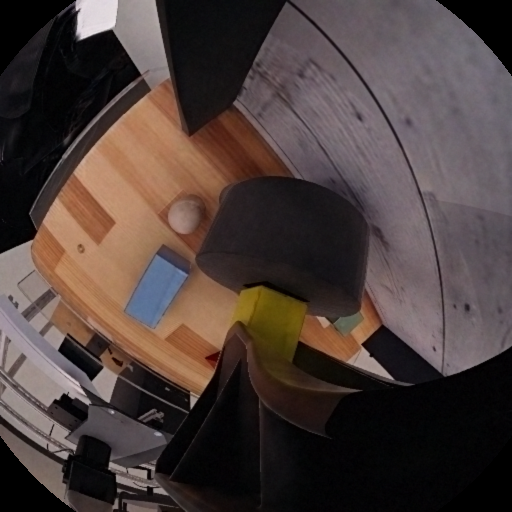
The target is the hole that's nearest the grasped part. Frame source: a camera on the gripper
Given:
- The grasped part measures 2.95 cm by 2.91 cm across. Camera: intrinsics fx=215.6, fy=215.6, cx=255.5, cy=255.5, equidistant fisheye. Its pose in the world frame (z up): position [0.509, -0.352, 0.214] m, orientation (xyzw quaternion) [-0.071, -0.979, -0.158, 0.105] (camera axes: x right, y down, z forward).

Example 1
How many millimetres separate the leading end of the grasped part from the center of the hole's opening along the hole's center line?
3.0 mm
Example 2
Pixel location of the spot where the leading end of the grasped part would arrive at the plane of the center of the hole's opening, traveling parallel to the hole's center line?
(274, 291)
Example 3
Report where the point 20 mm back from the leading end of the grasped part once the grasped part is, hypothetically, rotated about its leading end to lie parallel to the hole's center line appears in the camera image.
(261, 330)
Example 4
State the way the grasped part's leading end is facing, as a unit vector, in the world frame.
[-0.51, -0.69, -0.52]
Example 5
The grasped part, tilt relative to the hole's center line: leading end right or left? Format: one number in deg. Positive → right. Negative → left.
-1.2
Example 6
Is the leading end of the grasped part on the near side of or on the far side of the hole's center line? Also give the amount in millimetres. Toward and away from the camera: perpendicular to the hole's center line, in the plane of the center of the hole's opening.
Hard to tell from this view: somewhere between 8.0 mm to the near side and 4.0 mm to the far side. A closer look or another angle would help.
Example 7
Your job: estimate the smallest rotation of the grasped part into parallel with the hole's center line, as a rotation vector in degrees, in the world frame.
[0, 1, -1]
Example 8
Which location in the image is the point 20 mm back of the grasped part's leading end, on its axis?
(262, 331)
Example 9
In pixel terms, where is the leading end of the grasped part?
(273, 296)
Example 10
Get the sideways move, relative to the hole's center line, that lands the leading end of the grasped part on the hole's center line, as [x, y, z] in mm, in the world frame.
[-0.9, 3.5, -3.7]
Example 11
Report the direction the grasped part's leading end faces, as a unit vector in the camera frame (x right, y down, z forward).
[0.30, -0.89, 0.35]
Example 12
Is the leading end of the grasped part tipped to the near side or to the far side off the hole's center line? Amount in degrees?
Near side, 0.4 degrees
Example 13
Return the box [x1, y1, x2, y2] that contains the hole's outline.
[241, 280, 311, 302]
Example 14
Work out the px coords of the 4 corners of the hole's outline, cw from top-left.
(241, 285), (266, 280), (311, 301), (280, 302)
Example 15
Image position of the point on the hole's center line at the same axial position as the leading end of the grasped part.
(273, 298)
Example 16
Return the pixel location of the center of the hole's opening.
(274, 293)
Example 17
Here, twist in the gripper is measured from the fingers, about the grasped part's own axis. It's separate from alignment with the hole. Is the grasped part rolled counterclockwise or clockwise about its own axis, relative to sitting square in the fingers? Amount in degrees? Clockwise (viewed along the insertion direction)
Counterclockwise, 0.5 degrees
